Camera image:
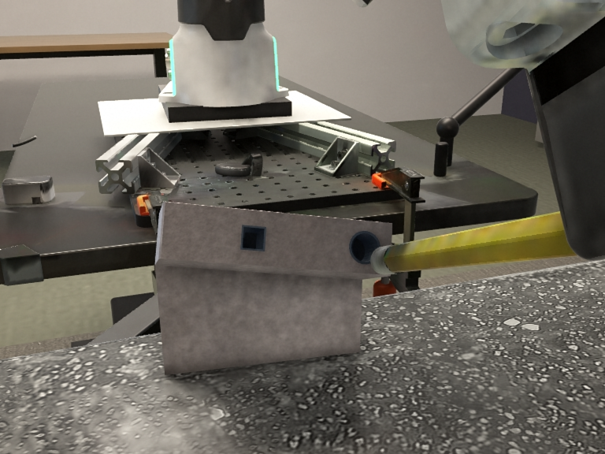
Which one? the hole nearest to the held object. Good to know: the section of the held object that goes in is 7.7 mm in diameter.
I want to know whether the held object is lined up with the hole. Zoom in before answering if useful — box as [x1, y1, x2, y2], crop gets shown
[320, 200, 460, 340]
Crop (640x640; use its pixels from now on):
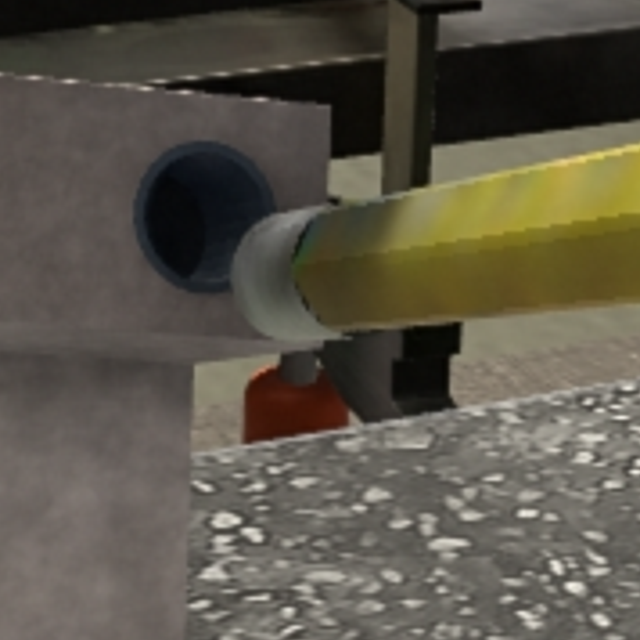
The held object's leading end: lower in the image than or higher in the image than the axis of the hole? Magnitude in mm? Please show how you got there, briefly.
Leading end at (277,279), hole at (205,217)
Gap along the axis ≈ 16.1 mm
Pushed straight in, it lands at (185,297)
Its miss has a component of 73.2 px down in the image
Scale that way ≈ 15.21 px/mm
Offset = 73.2 / 15.21 = 4.8 mm
Answer: Lower, 4.8 mm
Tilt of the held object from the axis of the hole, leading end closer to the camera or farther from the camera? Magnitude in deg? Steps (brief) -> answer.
If it were straight, the held object would be seen about 23° from end-on
It's seen about 21° from end-on
Its rear end leans 23 - 21 = 2° closer to the camera, so its leading end points farther from the camera
Answer: Farther, 2°
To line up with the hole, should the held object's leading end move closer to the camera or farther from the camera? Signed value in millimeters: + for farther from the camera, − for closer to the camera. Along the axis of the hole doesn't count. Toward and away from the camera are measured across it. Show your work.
Leading end at (277,279), hole at (205,217)
Gap along the axis ≈ 16.1 mm
Pushed straight in, it lands at (185,297)
Its miss has a component of 38.3 px closer to the camera
Scale that way ≈ 14.13 px/mm
Offset = 38.3 / 14.13 = 2.7 mm
Answer: 2.7
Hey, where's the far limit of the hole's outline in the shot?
(265,203)
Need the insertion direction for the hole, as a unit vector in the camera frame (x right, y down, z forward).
[-0.26, 0.12, 0.96]
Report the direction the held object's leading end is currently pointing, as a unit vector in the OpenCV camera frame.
[-0.24, 0.10, 0.97]
